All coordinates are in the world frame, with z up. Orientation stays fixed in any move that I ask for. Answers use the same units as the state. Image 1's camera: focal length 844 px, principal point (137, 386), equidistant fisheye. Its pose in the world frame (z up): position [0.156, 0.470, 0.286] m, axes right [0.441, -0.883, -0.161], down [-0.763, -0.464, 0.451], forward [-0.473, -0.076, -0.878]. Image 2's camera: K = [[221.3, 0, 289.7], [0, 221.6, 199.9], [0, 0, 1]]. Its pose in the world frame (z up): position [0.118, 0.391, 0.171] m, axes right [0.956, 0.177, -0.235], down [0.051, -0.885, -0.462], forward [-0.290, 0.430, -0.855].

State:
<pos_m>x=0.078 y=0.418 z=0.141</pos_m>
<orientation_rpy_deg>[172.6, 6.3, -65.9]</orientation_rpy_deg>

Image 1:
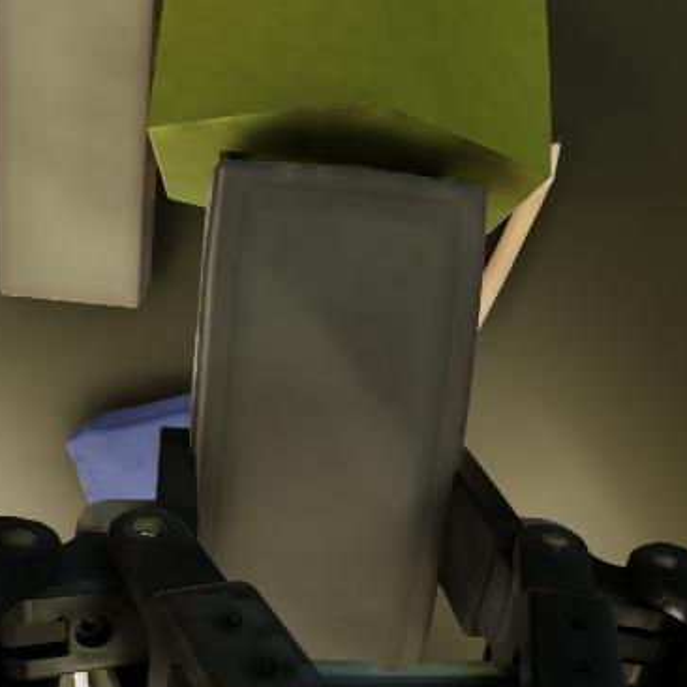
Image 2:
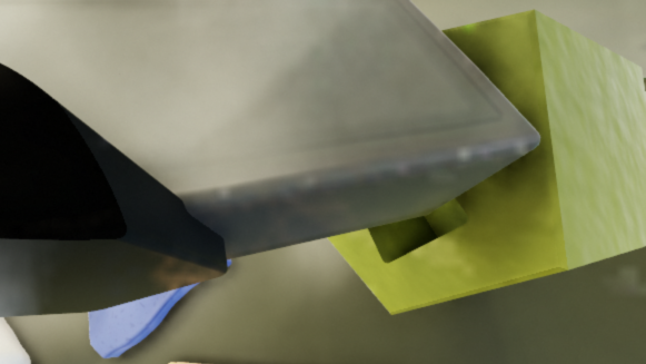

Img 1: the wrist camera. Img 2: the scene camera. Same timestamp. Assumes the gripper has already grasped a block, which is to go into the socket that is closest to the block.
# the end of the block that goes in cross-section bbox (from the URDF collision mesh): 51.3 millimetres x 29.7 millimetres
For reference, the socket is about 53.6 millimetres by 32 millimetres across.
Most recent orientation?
[172.6, 6.3, -65.9]
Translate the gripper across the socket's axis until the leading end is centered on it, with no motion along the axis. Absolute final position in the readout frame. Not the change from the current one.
x=0.067 y=0.411 z=0.120
